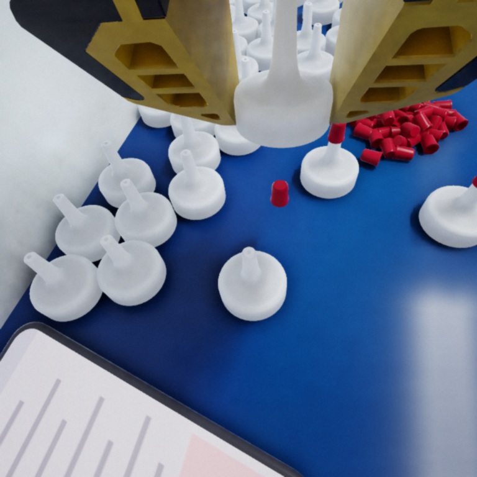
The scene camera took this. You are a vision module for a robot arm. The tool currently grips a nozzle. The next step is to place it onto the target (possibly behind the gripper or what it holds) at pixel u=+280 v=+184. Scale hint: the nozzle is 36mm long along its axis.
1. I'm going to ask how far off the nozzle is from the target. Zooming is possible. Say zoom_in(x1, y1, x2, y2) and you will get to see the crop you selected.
zoom_in(160, 0, 410, 250)
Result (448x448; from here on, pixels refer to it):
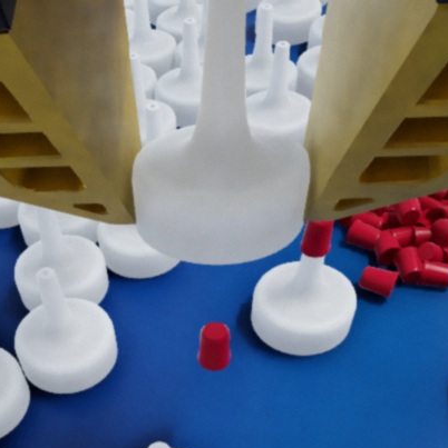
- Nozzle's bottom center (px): (218, 216)
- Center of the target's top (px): (215, 330)
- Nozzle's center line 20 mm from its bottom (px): (222, 105)
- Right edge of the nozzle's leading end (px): (304, 216)
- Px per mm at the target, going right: 4.2
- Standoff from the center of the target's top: 34.0 mm
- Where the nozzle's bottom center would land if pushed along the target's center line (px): (214, 335)
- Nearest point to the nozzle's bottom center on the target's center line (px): (218, 211)
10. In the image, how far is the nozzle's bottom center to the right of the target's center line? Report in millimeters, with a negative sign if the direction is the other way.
-0.1
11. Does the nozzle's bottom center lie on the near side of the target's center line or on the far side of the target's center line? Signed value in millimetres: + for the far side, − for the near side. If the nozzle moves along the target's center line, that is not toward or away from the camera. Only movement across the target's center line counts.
-1.5
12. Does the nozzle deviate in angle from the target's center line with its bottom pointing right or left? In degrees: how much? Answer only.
0°
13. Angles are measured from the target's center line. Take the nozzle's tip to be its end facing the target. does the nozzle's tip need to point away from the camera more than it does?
yes
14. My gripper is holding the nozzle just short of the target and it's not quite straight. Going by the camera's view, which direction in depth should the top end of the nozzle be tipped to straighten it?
Toward the camera
